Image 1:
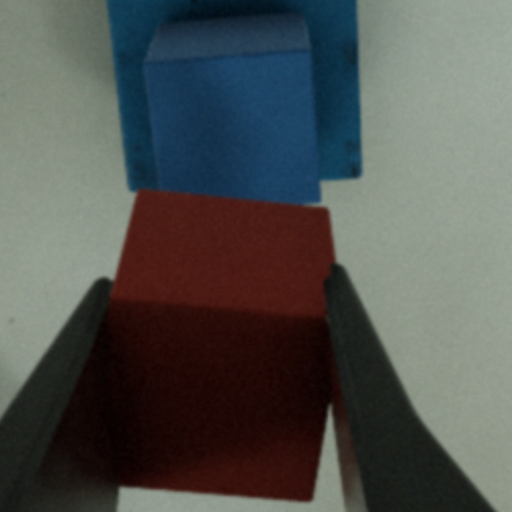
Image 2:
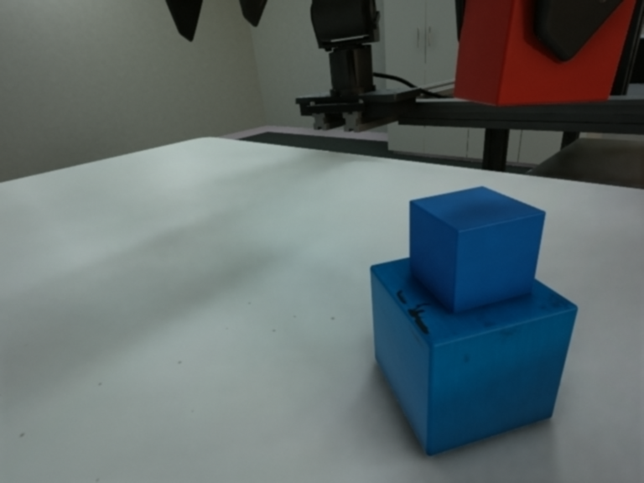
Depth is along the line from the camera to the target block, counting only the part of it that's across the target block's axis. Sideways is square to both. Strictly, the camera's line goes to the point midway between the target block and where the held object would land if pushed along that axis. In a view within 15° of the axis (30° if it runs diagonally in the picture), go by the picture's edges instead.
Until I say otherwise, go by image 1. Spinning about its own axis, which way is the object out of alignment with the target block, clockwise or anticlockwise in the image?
It's out clockwise.
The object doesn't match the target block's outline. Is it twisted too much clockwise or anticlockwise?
clockwise
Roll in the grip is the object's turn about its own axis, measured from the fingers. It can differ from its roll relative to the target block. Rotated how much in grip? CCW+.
-10°
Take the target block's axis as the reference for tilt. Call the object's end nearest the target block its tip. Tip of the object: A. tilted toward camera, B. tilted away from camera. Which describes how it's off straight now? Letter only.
A
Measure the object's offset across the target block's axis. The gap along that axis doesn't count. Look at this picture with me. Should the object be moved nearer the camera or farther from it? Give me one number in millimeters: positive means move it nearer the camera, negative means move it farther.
+12.4 mm
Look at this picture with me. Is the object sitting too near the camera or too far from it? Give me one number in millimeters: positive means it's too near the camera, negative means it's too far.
-12.4 mm
